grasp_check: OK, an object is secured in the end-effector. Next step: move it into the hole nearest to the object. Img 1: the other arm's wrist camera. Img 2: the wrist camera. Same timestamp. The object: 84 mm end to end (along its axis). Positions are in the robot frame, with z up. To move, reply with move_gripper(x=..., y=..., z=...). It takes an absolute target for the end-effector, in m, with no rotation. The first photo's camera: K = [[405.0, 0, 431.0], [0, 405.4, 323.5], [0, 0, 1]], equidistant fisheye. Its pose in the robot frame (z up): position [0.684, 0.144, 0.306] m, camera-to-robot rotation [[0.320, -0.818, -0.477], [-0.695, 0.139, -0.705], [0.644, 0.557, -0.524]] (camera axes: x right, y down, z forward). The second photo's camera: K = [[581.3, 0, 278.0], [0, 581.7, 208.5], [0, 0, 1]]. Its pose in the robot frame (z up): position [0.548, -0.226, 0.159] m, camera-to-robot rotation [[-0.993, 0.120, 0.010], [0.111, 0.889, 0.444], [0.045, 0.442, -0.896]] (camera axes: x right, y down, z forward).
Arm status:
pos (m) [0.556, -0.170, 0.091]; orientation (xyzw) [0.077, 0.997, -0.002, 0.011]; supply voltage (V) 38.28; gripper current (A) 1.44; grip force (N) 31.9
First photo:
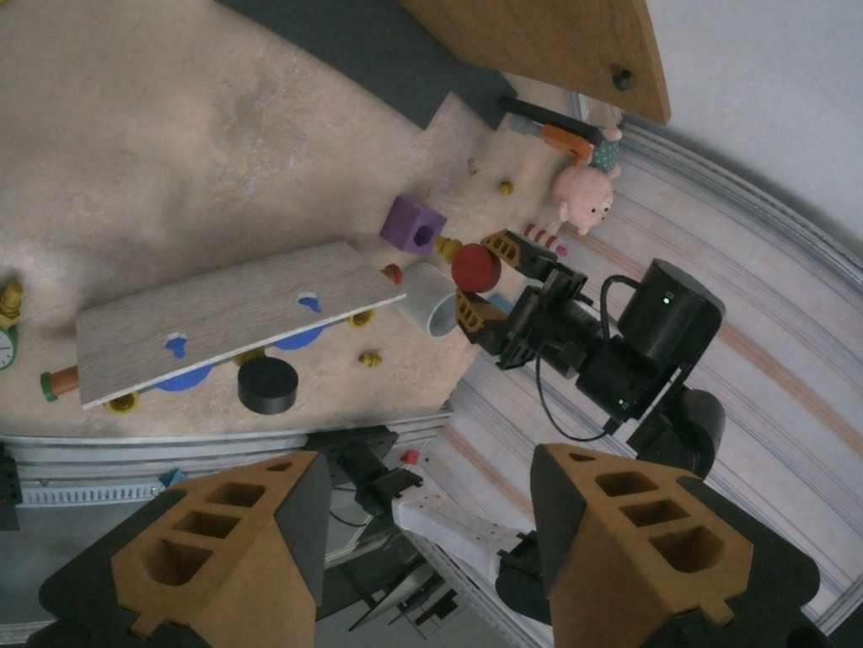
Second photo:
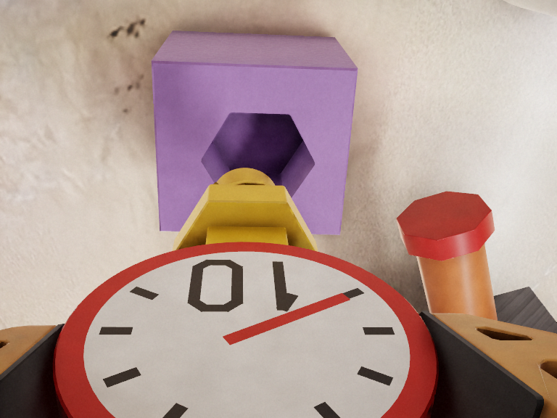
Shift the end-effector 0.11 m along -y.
move_gripper(x=0.556, y=-0.280, z=0.091)

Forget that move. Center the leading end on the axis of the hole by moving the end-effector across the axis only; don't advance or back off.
move_gripper(x=0.553, y=-0.170, z=0.091)
